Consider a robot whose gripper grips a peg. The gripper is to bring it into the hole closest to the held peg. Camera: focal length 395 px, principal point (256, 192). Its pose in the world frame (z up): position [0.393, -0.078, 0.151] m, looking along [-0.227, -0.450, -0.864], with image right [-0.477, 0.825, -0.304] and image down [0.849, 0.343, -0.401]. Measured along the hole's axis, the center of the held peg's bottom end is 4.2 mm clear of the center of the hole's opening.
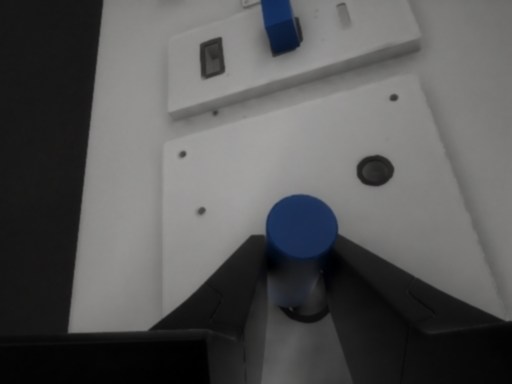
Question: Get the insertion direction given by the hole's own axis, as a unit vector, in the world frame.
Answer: [0.00, 0.00, -1.00]
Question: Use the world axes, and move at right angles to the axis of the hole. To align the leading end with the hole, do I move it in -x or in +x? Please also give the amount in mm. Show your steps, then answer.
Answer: Move right ≈ 5.1 mm, along [-0.50, 0.87, 0.00]
Move down in the image ≈ 1.4 mm, along [0.87, 0.50, 0.00]
x: 5.1 × -0.5 + 1.4 × 0.87 = -1.3 mm
Answer: 1.3 mm -x
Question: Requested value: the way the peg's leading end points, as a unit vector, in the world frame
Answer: [0.19, -0.23, -0.96]
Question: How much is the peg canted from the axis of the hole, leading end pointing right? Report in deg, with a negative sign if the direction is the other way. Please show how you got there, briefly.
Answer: Leading end at (288, 283)
30 mm back along its center line: (295, 253)
If it were straight, that would be at (262, 260)
The difference has a component of 31.7 px right
At about 3.63 px/mm, that's 31.7 / 3.63 = 8.7 mm
Its rear end leans asin(8.7 / 30) = 17° that way, so its leading end points left
Answer: -17
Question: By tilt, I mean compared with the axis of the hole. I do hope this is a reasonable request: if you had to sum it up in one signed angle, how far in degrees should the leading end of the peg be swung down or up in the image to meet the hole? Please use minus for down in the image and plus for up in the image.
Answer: +3°
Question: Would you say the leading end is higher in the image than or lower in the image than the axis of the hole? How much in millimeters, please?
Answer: 1.4 mm higher
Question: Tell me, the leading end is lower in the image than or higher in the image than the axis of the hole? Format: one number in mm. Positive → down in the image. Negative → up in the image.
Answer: -1.4
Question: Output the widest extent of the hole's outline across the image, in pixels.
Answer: 51
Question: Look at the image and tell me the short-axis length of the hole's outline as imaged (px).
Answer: 49
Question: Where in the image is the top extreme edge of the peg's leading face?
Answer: (287, 260)
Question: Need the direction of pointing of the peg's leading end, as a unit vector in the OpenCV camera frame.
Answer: [0.01, 0.47, 0.88]
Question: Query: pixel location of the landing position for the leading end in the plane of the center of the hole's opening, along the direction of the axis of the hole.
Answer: (291, 285)
